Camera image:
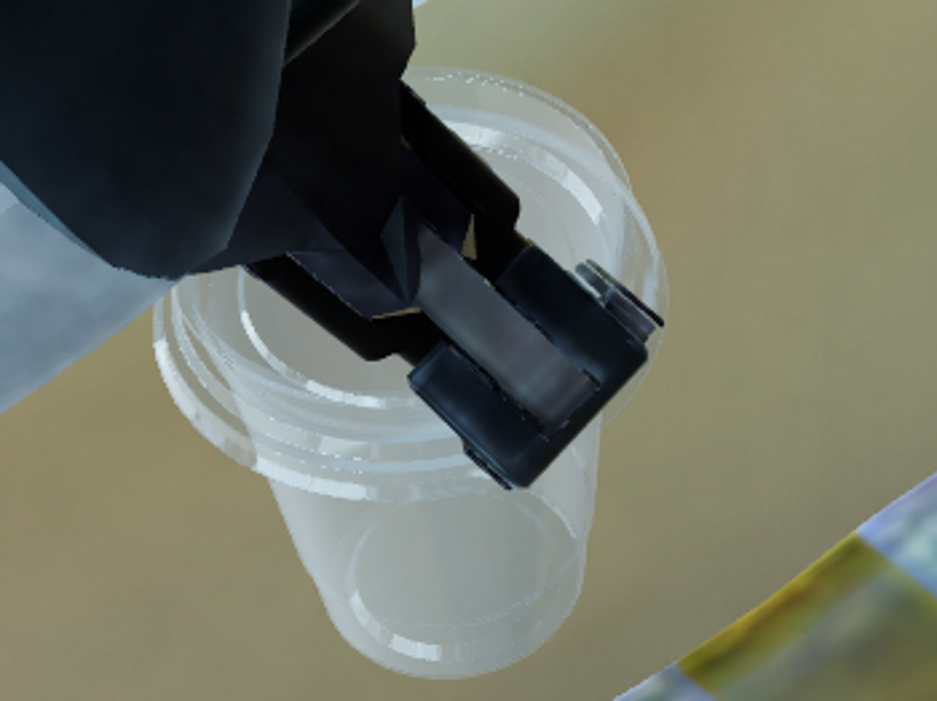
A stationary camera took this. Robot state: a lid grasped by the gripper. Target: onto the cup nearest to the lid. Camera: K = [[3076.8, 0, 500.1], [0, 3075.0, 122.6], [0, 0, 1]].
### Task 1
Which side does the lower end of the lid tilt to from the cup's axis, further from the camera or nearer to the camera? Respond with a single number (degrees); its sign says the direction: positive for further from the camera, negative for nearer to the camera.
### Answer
0.9

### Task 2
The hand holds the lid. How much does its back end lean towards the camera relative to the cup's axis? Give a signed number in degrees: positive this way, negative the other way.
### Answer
0.9

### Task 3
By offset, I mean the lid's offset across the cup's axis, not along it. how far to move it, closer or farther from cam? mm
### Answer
farther, 26 mm
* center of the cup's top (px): [399, 224]
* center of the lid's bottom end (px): [410, 301]
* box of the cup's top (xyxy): [164, 64, 634, 402]
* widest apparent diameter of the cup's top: 473 px
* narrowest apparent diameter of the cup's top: 332 px
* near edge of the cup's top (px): [426, 399]
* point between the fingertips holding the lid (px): [562, 376]
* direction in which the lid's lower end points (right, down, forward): [0.06, 0.72, 0.69]
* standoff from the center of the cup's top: 5 mm
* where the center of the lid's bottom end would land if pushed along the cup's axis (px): [413, 320]
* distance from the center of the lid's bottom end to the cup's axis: 26 mm
